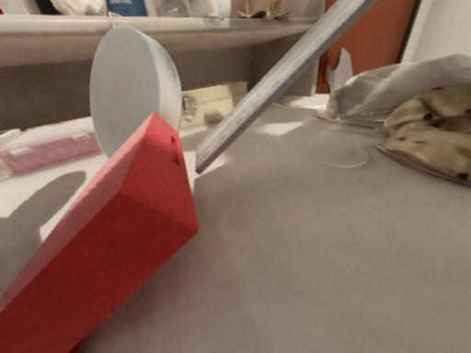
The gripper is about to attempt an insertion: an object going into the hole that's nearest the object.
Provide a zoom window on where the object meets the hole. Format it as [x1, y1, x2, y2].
[110, 20, 360, 270]
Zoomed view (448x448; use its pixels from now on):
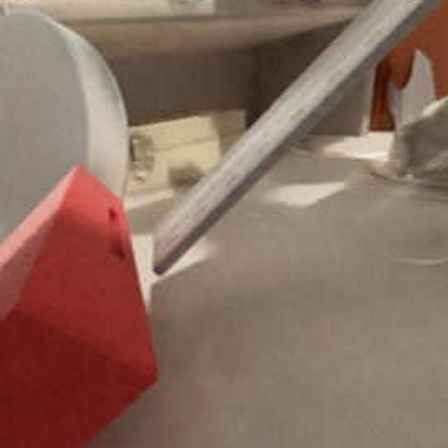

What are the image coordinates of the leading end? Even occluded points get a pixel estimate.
(155,249)

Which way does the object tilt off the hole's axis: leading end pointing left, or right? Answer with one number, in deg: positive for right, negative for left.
+1

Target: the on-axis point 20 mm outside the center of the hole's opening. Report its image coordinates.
(172,171)

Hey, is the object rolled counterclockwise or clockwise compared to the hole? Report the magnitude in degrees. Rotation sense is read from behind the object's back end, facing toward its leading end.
clockwise, 7 deg

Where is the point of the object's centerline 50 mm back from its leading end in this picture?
(294,108)

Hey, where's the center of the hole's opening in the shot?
(115,229)

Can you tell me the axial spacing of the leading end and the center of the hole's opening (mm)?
2.1 mm

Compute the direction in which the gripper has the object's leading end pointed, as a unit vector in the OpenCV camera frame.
[-0.72, 0.67, 0.19]

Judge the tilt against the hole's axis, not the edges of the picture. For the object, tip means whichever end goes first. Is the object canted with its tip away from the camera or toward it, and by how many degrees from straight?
Tip away from the camera, 5°

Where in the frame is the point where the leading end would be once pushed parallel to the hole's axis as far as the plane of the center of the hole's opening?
(150,255)

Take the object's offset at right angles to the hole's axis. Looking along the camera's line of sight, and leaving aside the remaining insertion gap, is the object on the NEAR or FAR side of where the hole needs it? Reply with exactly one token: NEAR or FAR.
FAR

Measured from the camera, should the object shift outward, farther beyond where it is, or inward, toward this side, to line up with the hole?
Inward
